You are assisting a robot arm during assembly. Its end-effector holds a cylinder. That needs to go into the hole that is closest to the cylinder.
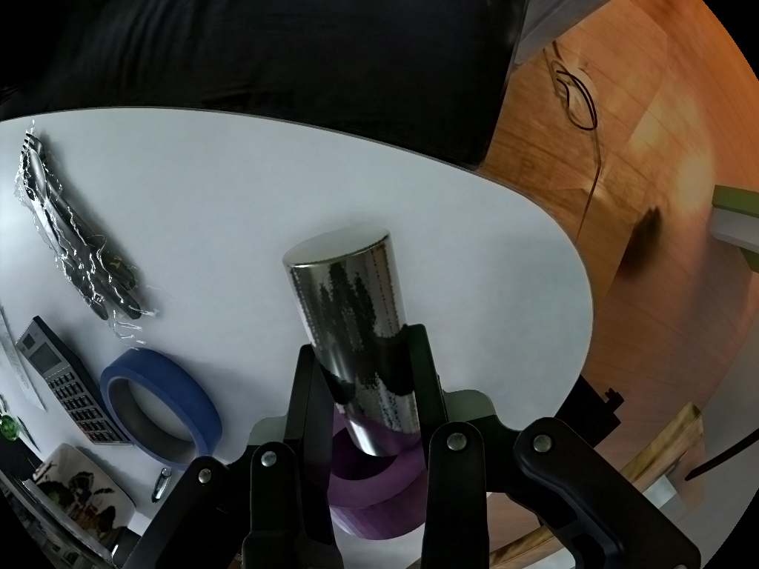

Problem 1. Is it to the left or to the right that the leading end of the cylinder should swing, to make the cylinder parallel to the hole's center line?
Right

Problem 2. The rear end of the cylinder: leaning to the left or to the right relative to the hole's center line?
Right

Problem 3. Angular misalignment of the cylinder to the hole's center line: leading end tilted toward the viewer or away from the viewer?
Away

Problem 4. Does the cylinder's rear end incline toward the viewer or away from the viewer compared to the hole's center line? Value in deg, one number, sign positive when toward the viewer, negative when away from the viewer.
+7

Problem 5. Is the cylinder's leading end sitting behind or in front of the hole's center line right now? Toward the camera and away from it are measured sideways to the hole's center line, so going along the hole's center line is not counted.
Behind

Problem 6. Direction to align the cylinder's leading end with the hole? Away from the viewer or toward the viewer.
Toward
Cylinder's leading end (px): [387, 426]
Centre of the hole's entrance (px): [361, 447]
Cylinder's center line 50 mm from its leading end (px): [359, 333]
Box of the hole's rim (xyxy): [324, 419, 401, 480]
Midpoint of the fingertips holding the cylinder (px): [366, 352]
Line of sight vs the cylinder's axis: 39°
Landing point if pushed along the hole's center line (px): [389, 430]
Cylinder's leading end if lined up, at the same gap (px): [359, 443]
